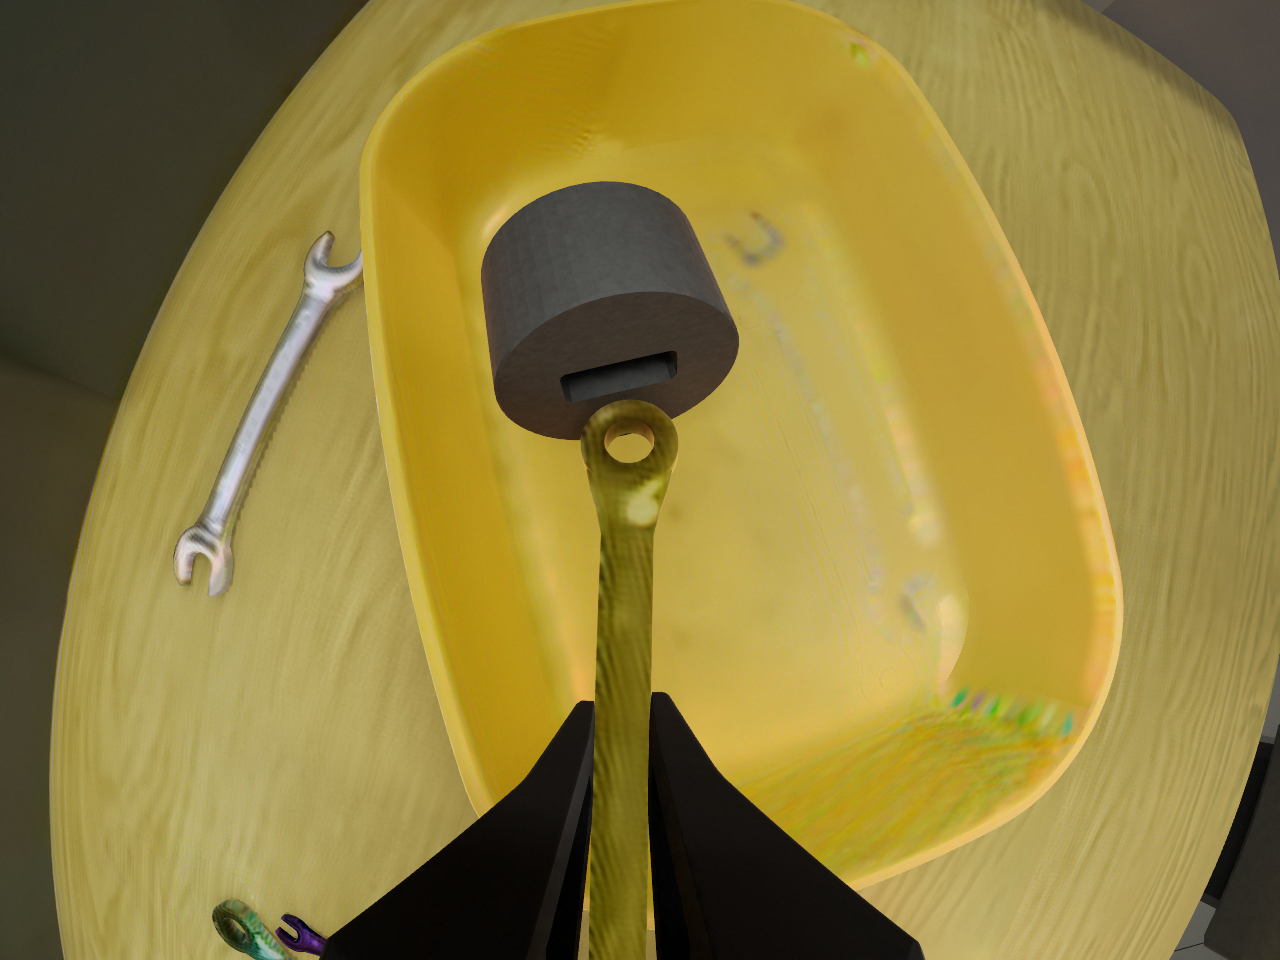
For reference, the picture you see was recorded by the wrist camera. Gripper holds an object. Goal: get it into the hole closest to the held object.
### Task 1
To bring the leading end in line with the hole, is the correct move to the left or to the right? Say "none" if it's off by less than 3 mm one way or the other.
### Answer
none
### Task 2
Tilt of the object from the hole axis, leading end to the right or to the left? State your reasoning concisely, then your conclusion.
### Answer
Leading end at [630, 405]
50 mm back along its center line: [626, 610]
If it were straight, that would be at [685, 603]
The difference has a component of 58.8 px to the left
At about 4.74 px/mm, that's 58.8 / 4.74 = 12.4 mm
Its back end leans asin(12.4 / 50) = 14° that way, so its leading end points to the right
So: Right
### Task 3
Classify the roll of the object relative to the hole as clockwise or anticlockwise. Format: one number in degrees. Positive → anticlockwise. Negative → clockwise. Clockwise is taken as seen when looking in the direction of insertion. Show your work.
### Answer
Across its leading end, its midline runs from [607, 405] to [653, 405]
Matched to the hole, that would run from [607, 405] to [653, 404]
So it's rolled about 2° clockwise
So: -2
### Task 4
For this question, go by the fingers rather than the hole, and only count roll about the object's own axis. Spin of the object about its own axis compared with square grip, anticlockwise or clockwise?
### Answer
Anticlockwise
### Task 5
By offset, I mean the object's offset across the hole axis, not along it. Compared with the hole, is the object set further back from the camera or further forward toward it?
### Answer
Further back
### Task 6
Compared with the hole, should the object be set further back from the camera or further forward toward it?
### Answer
Further forward
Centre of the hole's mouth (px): [620, 377]
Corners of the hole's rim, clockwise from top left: [558, 376], [677, 349], [676, 378], [566, 404]
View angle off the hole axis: 56°
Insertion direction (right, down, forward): [-0.24, -0.89, 0.40]
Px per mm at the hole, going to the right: 4.2
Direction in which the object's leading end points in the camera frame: [0.01, -0.91, 0.40]
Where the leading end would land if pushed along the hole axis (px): [626, 391]
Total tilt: 14°
